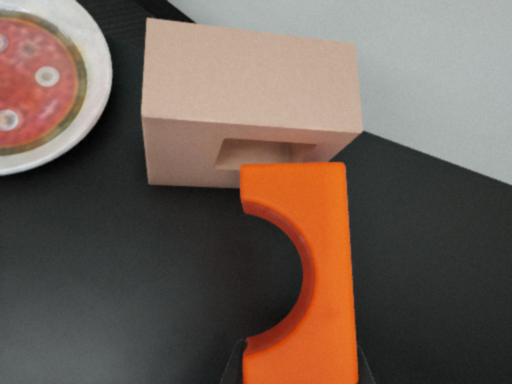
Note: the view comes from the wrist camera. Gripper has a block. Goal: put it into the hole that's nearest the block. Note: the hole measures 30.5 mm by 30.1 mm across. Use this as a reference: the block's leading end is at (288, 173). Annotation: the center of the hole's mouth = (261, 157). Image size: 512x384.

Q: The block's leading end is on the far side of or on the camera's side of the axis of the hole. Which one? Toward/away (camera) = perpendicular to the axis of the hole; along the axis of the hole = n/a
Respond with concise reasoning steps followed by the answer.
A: Leading end at (288, 173), hole at (261, 157)
Gap along the axis ≈ 10.3 mm
Pushed straight in, it lands at (287, 142)
Its miss has a component of 14.1 px towards the camera
Scale that way ≈ 1.07 px/mm
Offset = 14.1 / 1.07 = 13.2 mm
=> camera's side
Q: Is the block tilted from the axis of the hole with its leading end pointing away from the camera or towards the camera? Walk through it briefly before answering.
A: If it were straight, the block would be seen about 73° from end-on
It's seen about 77° from end-on
Its tail end leans 77 - 73 = 4° away from the camera, so its leading end points towards the camera
=> towards
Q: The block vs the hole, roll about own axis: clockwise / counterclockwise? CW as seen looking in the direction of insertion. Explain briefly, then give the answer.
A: Across its leading end, its midline runs from (241, 174) to (336, 172)
Matched to the hole, that would run from (242, 172) to (333, 175)
So it's rolled about 12° counterclockwise
=> counterclockwise
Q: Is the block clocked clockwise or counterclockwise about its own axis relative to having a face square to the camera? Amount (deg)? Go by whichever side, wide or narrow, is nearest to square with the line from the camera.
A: clockwise, 5°
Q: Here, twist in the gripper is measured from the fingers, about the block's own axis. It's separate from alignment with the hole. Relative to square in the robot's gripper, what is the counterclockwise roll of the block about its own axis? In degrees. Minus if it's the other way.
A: -5
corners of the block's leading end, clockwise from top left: (239, 162), (346, 160), (327, 182), (243, 184)
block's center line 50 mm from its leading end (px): (294, 344)
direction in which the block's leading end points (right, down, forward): [-0.02, -0.98, 0.18]
